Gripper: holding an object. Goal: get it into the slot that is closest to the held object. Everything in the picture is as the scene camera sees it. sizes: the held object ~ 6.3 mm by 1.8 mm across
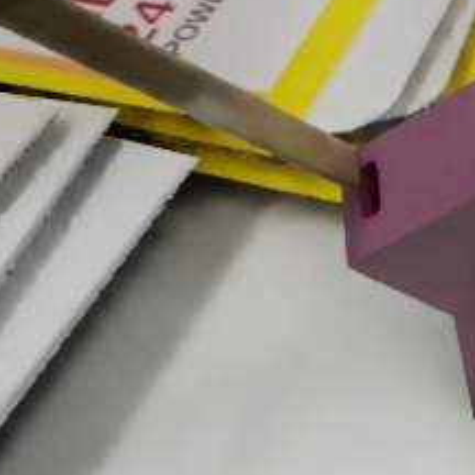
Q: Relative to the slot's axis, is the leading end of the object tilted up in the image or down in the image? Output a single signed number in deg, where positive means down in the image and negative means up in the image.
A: -2.2

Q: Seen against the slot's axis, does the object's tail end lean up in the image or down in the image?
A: down

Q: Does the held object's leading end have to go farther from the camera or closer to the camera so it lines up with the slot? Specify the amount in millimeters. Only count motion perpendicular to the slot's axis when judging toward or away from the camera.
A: 4.0 mm closer

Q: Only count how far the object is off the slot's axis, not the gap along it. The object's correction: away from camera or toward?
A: Toward the camera.

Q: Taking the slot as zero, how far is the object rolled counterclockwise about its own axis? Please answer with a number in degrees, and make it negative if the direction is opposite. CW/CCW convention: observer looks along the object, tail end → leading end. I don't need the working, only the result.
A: 0.6

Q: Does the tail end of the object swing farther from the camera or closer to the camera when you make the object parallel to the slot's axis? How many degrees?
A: 2.2° farther

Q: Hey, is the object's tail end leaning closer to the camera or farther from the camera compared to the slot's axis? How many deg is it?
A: 2.2° closer
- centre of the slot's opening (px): [369, 189]
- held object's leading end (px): [351, 168]
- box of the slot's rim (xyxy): [358, 161, 380, 218]
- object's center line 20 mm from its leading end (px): [224, 105]

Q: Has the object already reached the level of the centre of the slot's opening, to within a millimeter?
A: yes
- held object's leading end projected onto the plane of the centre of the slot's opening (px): [355, 170]
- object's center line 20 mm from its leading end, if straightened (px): [224, 98]
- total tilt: 3.1°
